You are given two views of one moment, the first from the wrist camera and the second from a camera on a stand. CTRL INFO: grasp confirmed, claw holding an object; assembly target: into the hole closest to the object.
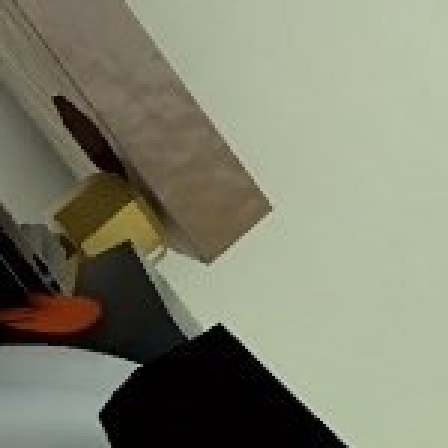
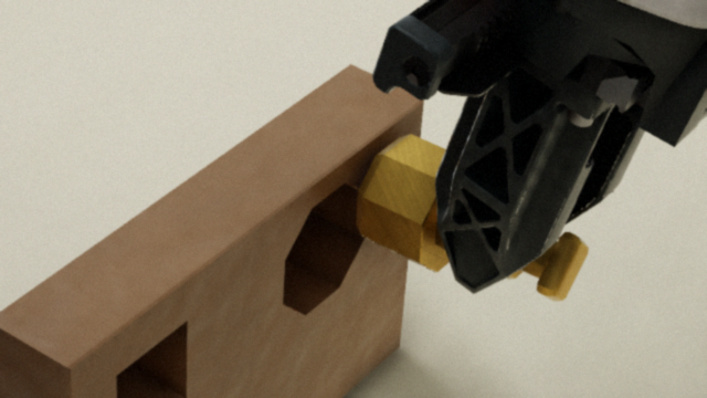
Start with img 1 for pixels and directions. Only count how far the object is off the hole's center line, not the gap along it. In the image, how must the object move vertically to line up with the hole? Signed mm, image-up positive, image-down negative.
+20.3 mm

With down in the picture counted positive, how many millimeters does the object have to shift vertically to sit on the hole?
-20.3 mm

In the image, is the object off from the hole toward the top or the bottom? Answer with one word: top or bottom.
bottom

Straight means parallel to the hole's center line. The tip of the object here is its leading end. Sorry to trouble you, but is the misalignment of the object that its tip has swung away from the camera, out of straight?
Yes

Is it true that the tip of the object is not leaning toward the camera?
Yes

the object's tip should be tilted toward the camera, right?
yes

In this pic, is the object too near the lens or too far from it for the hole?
Too near

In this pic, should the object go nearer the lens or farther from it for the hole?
Farther

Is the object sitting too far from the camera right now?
No
